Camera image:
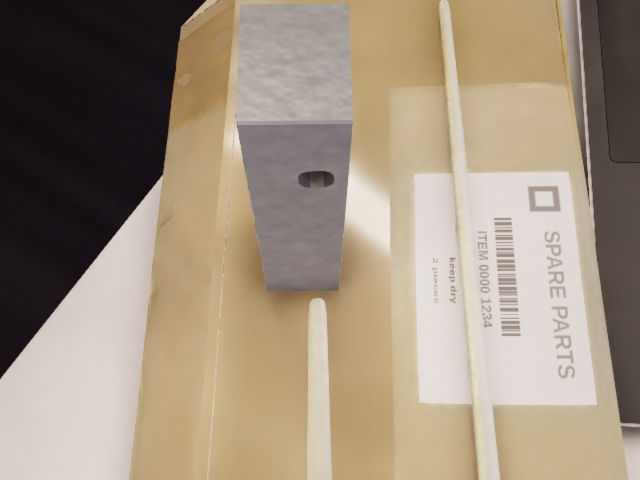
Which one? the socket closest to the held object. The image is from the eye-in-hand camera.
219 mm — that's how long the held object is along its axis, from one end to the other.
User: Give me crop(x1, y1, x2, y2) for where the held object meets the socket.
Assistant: crop(150, 80, 540, 470)
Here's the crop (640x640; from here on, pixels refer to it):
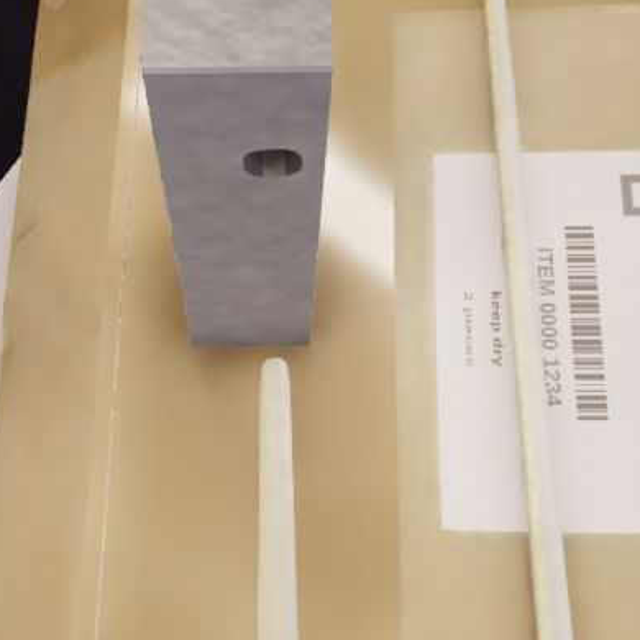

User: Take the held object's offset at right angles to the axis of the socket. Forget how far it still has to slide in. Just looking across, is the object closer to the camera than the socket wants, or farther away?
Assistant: closer

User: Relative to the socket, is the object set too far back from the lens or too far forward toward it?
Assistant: Too far forward toward the lens, 1.8 mm.

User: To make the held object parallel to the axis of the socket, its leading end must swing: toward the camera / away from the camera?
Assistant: toward

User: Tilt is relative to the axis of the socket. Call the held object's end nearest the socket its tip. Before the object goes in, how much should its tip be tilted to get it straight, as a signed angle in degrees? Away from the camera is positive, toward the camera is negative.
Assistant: -15°

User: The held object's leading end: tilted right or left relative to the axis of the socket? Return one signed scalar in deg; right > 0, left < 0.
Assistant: 0

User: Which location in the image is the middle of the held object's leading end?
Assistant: (274, 362)

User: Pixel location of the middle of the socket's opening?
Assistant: (272, 163)

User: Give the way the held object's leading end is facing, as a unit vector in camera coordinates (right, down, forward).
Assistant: [-0.01, -0.78, 0.63]

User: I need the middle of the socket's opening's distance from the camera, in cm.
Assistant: 16.2 cm

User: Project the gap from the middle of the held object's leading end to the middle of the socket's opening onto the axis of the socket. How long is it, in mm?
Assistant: 29.2 mm

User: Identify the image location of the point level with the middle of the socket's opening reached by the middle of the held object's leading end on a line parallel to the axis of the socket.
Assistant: (271, 157)
